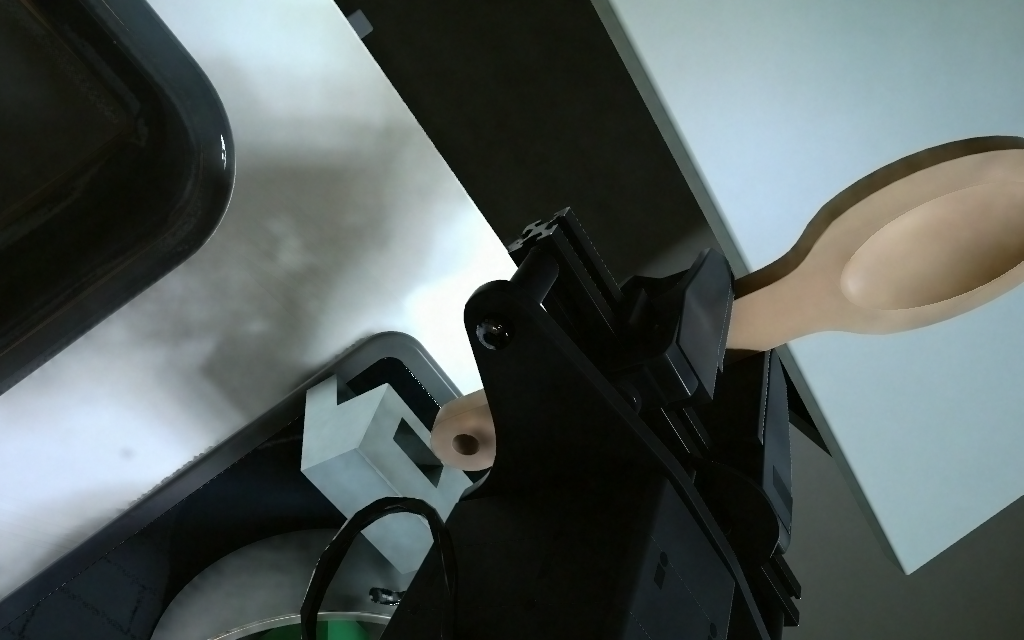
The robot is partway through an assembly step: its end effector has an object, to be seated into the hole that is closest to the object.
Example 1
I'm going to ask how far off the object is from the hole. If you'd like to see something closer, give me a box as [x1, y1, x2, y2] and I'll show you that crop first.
[360, 410, 500, 550]
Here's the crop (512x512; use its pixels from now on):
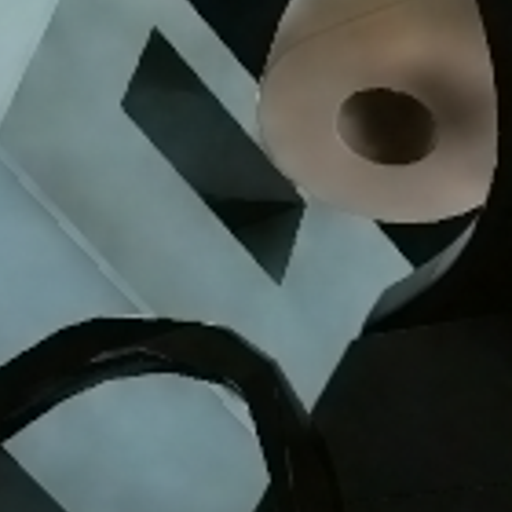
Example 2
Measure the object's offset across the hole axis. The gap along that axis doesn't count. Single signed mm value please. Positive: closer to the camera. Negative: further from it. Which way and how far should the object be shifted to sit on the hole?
-2.1
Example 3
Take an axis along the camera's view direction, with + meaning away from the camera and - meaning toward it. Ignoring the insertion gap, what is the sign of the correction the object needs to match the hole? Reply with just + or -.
+
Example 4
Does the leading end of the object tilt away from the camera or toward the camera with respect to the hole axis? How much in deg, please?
0 deg
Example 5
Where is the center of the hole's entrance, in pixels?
[217, 156]
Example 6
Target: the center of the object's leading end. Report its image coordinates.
[292, 134]
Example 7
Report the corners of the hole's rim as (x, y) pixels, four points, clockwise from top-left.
[154, 24], [307, 203], [280, 288], [119, 106]
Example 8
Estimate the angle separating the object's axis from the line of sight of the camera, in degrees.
58
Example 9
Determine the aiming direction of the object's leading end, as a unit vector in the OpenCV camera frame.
[-0.83, 0.40, 0.39]
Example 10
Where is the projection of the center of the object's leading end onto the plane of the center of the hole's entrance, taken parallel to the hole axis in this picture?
[204, 168]
